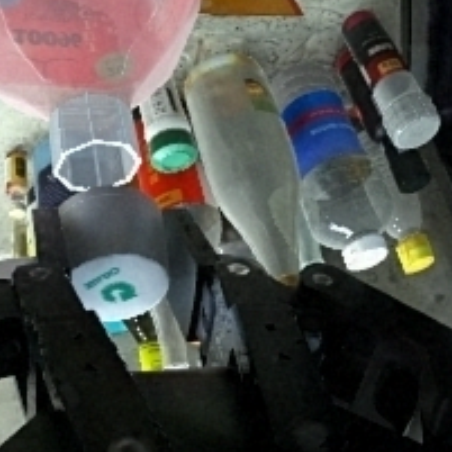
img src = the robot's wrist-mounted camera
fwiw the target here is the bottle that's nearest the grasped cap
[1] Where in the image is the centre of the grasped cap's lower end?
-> (106, 226)
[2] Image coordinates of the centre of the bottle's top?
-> (97, 167)
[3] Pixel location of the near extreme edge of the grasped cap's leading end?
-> (100, 184)
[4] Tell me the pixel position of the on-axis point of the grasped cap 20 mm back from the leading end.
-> (114, 280)
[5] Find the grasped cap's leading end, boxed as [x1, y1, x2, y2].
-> [49, 184, 162, 262]
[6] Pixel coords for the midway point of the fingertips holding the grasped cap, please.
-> (107, 236)
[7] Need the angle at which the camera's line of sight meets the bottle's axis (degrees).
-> 54°
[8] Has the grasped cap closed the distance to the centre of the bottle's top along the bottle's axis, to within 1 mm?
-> No
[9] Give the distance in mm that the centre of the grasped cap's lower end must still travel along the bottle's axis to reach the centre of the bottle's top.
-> 20.8 mm
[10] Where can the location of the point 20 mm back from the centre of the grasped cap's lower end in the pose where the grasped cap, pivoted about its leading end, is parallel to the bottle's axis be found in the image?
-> (114, 289)
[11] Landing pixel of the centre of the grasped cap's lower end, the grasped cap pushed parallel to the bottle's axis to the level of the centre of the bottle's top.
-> (97, 167)
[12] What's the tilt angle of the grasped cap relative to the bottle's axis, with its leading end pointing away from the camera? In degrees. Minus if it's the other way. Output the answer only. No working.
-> 13
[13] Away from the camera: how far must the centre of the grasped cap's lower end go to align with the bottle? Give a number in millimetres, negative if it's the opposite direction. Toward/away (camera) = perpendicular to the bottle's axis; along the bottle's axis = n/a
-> -0.3
